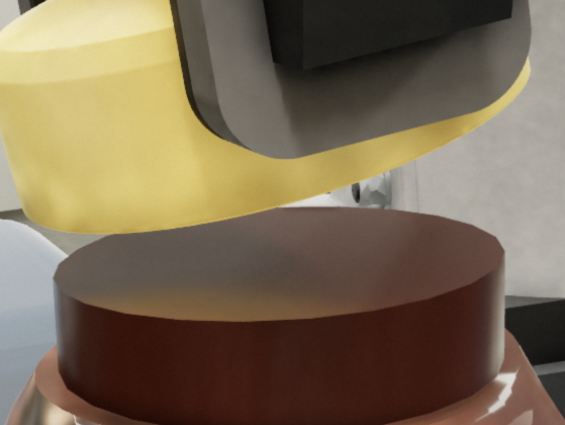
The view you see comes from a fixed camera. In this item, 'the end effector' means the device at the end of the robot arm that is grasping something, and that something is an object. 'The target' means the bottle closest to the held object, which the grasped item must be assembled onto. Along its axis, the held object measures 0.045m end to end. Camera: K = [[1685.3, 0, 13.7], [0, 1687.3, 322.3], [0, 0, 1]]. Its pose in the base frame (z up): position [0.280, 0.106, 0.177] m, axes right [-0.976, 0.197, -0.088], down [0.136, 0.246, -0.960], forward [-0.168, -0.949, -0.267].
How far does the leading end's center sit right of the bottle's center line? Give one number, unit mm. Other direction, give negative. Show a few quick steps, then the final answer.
Leading end at [269, 139], bottle at [272, 254]
Gap along the axis ≈ 9.6 mm
Pushed straight on, it lands at [274, 253]
Its miss has a component of 2.6 px right
Scale that way ≈ 12.2 px/mm
Offset = 2.6 / 12.2 = 0.2 mm
Answer: 0.2

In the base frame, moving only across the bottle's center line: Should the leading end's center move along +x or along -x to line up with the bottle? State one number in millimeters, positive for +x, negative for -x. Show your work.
Move right ≈ -0.2 mm, along [-0.94, 0.33, 0.00]
Move farther from the camera ≈ -0.4 mm, along [-0.33, -0.94, 0.00]
x: -0.2 × -0.94 + -0.4 × -0.33 = 0.3 mm
Answer: 0.3

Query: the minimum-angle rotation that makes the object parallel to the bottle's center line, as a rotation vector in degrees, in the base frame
[1, -14, 0]

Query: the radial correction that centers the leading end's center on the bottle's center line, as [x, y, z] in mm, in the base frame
[0.3, 0.3, 0.0]

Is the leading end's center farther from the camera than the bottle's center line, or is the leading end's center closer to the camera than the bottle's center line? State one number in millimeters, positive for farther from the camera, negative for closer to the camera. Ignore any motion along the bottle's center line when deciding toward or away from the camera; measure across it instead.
0.4

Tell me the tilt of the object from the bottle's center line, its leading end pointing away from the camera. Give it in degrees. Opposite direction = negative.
5

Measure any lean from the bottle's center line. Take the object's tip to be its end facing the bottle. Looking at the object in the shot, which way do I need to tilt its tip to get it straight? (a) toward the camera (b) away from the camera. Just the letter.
a

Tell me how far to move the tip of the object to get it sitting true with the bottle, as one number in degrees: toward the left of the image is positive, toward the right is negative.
13°

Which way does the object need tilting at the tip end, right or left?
Left

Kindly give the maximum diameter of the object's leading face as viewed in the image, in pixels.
524

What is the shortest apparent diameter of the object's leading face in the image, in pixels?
133

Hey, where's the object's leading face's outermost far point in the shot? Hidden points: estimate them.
[261, 81]

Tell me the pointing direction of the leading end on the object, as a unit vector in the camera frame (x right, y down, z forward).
[0.32, 0.90, 0.31]

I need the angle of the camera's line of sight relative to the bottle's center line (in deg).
76

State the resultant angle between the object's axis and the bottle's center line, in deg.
14
